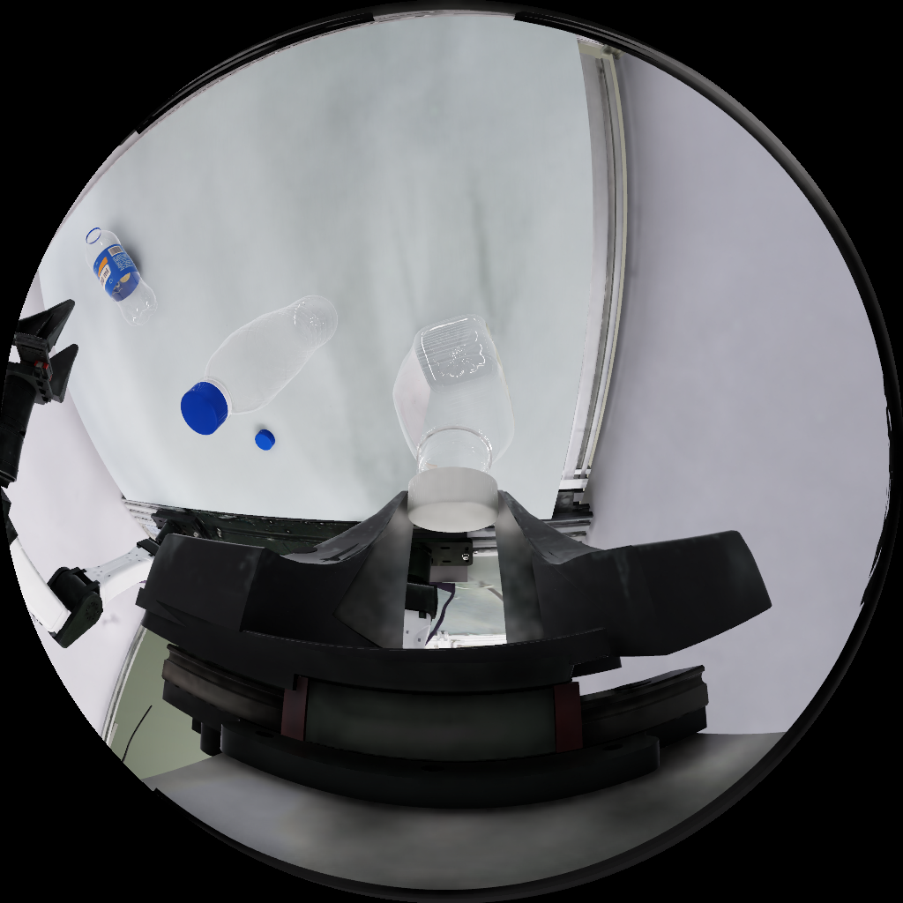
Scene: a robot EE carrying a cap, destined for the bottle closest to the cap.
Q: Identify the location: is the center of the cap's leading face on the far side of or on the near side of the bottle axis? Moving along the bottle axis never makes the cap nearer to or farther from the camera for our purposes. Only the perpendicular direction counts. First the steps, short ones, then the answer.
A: Leading end at x=453, y=488, bottle at x=453, y=478
Gap along the axis ≈ 12.9 mm
Pushed straight on, it lands at x=453, y=471
Its miss has a component of 7.0 px to the near side
Scale that way ≈ 1.48 px/mm
Offset = 7.0 / 1.48 = 4.7 mm
=> Near side
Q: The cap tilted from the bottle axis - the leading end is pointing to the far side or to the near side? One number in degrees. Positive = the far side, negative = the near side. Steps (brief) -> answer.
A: Leading end at x=453, y=488
10 mm back along its center line: x=453, y=507
If it were straight, that would be at x=452, y=503
The difference has a component of 5.6 px to the far side
At about 1.51 px/mm, that's 5.6 / 1.51 = 3.7 mm
Its back end leans asin(3.7 / 10) = 22° that way, so its leading end points to the near side
=> -22
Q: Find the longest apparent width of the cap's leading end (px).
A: 89 px
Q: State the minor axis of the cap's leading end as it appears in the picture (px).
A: 39 px
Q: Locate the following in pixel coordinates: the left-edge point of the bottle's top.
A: x=418, y=477
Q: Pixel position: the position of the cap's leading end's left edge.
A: x=408, y=487
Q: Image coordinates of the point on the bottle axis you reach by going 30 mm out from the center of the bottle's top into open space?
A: x=452, y=521
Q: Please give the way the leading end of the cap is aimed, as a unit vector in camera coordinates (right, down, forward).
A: [0.01, -0.85, 0.53]
